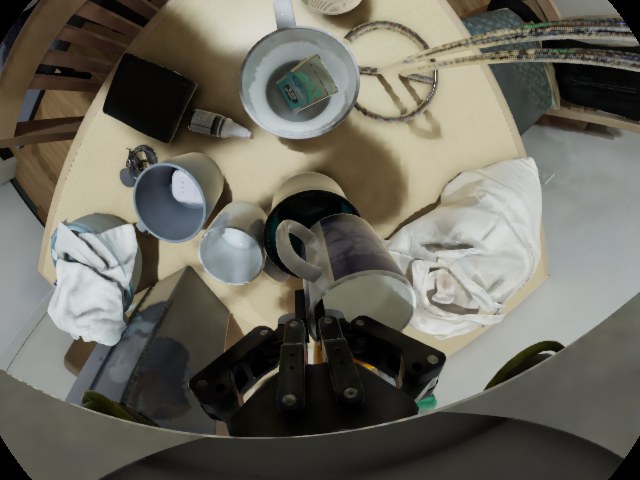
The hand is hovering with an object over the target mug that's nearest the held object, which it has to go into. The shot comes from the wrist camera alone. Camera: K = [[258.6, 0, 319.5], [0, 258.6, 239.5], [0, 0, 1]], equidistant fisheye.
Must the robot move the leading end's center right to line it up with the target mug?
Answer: No
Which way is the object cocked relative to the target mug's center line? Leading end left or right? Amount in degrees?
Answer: 1° left
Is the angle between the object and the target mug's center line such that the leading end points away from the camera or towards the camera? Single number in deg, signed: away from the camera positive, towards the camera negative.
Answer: 0
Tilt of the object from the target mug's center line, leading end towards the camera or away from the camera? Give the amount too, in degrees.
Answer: 0°
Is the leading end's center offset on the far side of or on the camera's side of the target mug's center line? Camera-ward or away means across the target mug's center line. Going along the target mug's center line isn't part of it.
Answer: Far side
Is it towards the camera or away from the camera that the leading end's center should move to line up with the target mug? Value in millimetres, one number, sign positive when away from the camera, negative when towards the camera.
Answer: -7.4
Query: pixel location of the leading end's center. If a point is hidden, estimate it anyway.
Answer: (339, 249)
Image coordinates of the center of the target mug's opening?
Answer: (314, 239)
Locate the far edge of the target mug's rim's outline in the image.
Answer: (324, 276)
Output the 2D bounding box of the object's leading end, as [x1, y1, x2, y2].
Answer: [301, 213, 376, 280]
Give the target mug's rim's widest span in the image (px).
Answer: 93
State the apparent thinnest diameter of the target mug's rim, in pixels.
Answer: 81
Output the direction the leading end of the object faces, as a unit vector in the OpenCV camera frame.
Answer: [-0.11, -0.47, 0.88]
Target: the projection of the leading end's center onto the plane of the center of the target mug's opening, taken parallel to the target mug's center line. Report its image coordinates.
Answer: (337, 241)
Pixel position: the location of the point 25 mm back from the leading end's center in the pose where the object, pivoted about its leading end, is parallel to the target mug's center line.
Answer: (344, 263)
